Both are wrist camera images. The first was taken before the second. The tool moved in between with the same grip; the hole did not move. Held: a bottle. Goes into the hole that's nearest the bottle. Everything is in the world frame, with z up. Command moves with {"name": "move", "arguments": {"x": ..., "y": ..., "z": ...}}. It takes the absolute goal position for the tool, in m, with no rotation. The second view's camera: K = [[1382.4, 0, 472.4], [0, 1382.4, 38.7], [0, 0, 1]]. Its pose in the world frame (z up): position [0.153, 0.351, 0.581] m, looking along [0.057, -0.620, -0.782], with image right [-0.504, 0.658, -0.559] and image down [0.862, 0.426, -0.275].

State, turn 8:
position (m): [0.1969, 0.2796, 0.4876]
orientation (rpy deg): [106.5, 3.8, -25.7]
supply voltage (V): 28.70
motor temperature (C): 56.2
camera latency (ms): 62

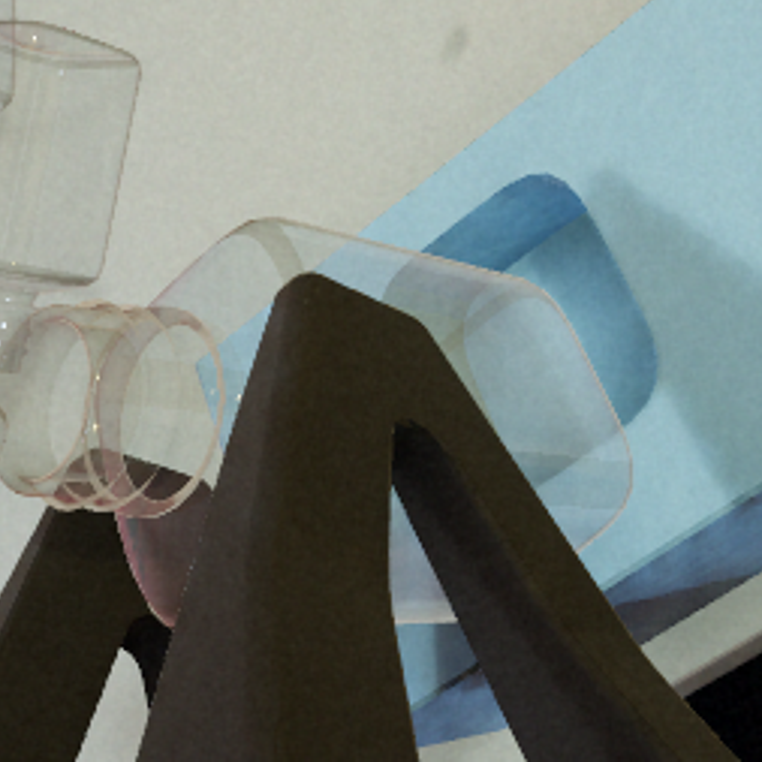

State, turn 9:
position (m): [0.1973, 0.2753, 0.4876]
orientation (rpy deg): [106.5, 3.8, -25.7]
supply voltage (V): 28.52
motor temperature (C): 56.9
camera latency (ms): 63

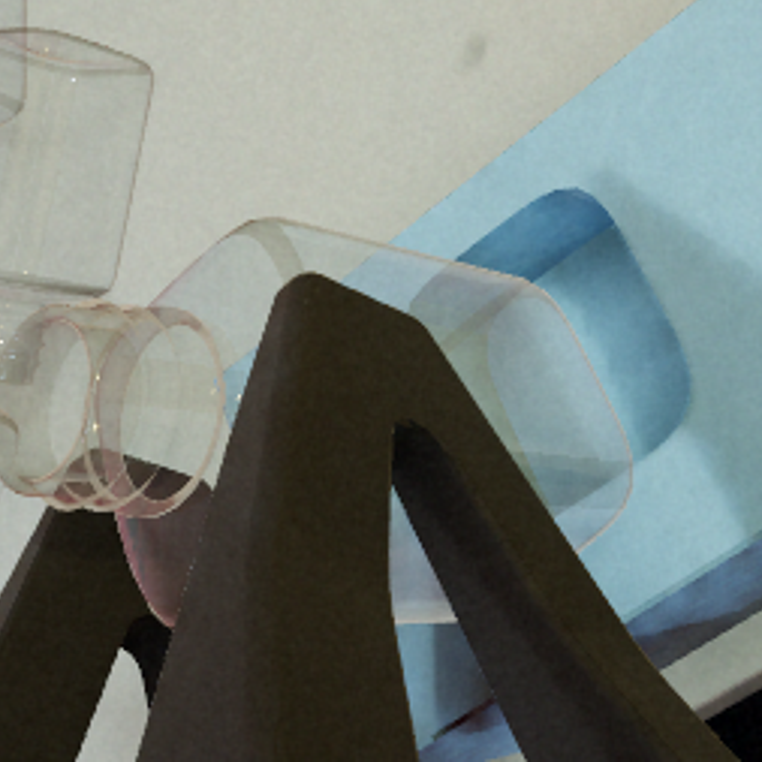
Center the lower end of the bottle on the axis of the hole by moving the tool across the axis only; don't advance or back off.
{"name": "move", "arguments": {"x": 0.1882, "y": 0.2717, "z": 0.4876}}
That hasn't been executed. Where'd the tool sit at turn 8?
[0.1969, 0.2796, 0.4876]
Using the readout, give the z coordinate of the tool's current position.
0.4876 m
